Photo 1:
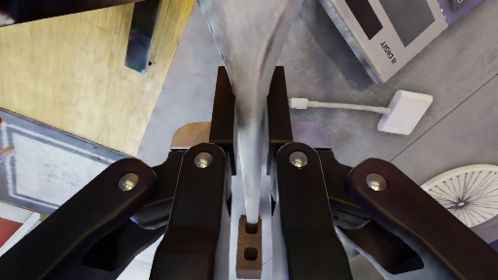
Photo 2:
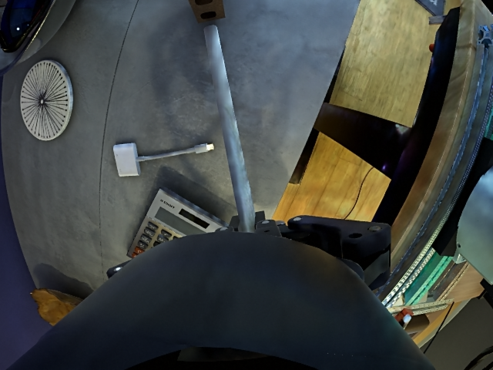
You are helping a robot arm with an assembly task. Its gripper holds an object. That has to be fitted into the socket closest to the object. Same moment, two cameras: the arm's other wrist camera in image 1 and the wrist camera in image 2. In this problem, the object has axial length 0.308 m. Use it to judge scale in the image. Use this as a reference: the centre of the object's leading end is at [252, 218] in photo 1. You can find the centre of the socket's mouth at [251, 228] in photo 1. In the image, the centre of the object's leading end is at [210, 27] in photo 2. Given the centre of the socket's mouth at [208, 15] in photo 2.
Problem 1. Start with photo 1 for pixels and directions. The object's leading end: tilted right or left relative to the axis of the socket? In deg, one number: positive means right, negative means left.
1

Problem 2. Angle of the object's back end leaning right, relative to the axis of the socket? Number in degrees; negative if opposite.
-1

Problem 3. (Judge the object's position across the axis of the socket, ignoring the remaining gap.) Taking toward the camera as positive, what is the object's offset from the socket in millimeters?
-5.3 mm

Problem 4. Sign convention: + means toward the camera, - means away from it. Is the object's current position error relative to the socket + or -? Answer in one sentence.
The error is -.

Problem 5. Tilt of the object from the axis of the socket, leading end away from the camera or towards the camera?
away
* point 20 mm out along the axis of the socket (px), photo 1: [251, 219]
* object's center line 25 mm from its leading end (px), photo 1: [252, 211]
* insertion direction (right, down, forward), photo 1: [0.00, 0.68, 0.73]
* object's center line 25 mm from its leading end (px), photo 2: [214, 51]
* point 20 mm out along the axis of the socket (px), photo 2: [211, 34]
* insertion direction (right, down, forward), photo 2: [-0.18, -0.96, -0.21]
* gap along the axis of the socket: 10.2 mm
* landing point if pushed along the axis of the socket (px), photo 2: [208, 18]
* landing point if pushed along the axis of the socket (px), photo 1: [252, 223]

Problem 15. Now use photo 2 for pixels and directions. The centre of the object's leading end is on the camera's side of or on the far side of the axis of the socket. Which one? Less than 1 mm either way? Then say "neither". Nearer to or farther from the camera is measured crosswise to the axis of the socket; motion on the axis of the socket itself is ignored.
far side

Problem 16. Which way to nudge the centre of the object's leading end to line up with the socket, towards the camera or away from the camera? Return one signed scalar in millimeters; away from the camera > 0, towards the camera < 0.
-5.3

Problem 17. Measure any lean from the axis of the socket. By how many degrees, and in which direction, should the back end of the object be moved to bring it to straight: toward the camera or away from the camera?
9°, away from the camera

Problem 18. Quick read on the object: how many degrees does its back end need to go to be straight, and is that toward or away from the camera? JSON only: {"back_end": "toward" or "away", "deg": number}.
{"back_end": "away", "deg": 9}
